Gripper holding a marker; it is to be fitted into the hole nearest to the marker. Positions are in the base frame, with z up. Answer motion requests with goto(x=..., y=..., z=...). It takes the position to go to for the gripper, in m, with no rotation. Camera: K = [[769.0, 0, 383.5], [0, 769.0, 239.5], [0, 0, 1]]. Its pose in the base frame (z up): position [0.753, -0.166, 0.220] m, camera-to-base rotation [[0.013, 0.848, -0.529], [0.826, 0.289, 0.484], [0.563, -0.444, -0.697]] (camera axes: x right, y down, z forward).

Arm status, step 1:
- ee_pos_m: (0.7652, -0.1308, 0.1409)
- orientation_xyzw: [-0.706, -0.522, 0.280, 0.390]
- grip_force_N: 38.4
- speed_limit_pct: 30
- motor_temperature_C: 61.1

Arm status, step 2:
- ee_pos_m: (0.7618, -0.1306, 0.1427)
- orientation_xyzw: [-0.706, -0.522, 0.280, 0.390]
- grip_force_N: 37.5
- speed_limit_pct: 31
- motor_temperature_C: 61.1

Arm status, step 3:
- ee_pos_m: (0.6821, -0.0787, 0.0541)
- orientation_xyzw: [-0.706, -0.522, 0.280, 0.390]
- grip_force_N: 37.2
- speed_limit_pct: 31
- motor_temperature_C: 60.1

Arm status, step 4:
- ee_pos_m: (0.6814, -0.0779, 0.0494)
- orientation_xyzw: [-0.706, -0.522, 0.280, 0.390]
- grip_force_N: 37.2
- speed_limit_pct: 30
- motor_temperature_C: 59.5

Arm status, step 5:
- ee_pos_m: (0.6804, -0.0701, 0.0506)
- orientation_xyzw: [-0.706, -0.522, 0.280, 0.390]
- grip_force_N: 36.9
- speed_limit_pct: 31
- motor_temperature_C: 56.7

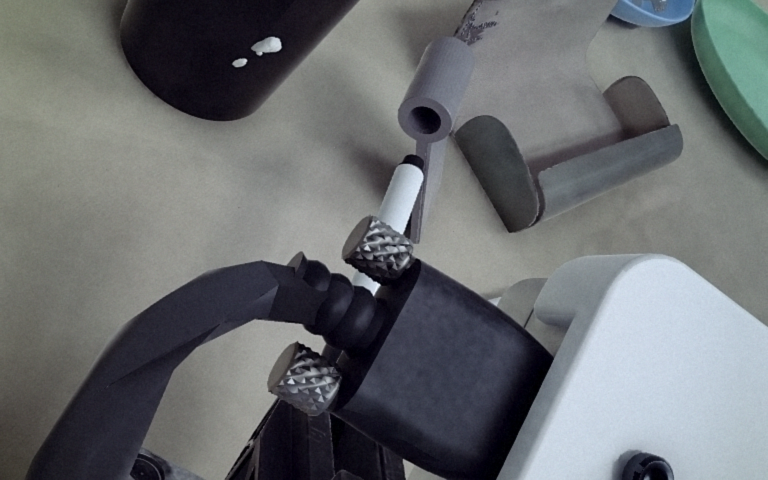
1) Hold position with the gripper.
goto(x=0.6804, y=-0.0701, z=0.0506)
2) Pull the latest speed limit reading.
31%
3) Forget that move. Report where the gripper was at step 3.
(0.6821, -0.0787, 0.0541)
